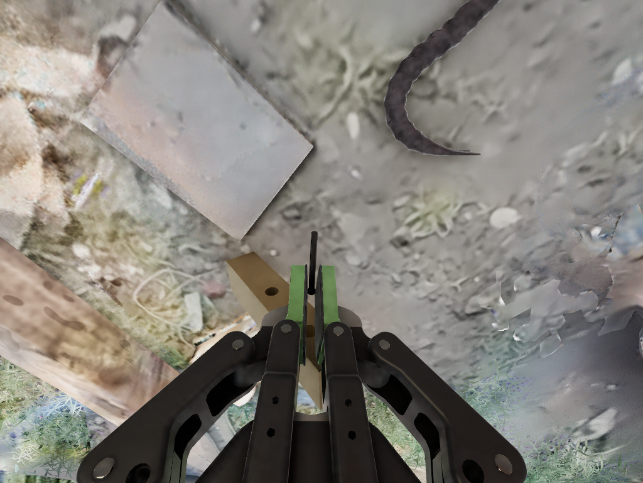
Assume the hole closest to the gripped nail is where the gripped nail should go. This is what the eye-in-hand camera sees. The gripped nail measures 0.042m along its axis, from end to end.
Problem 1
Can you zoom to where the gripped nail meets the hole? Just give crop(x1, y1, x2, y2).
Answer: crop(260, 250, 380, 370)
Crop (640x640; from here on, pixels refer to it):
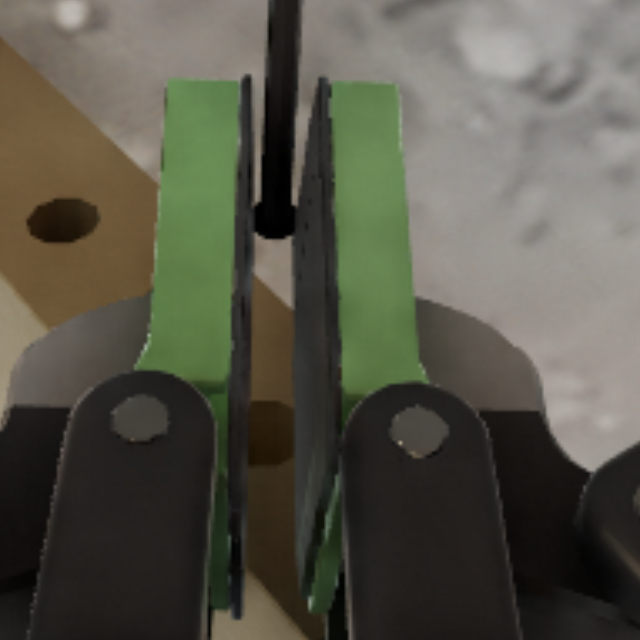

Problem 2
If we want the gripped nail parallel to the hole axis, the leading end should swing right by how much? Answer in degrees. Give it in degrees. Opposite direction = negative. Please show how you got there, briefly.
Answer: Leading end at (274, 222)
20 mm back along its center line: (281, 83)
If it were straight, that would be at (267, 67)
The difference has a component of 12.6 px right
At about 9.76 px/mm, that's 12.6 / 9.76 = 1.3 mm
Its back end leans asin(1.3 / 20) = 4° that way, so its leading end points left
Final answer: +4

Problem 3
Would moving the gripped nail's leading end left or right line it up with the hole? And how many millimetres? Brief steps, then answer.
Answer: Leading end at (274, 222), hole at (263, 432)
Gap along the axis ≈ 31.0 mm
Pushed straight in, it lands at (283, 431)
Its miss has a component of 19.7 px right
Scale that way ≈ 8.39 px/mm
Offset = 19.7 / 8.39 = 2.3 mm
Final answer: 2.3 mm left

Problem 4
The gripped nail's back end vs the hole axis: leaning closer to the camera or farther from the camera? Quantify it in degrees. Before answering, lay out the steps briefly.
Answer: If it were straight, the gripped nail would be seen about 52° from end-on
It's seen about 44° from end-on
Its back end leans 52 - 44 = 8° closer to the camera, so its leading end points farther from the camera
Final answer: 8 degrees closer

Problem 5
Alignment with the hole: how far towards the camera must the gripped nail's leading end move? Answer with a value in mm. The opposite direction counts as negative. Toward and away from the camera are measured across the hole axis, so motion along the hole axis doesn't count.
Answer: 0.0

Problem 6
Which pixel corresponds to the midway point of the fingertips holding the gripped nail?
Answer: (277, 167)

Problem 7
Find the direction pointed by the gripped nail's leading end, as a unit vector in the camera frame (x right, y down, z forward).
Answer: [-0.06, 0.81, 0.58]

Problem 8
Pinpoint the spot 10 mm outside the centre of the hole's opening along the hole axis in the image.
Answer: (260, 369)

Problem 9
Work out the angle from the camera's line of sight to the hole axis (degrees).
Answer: 44
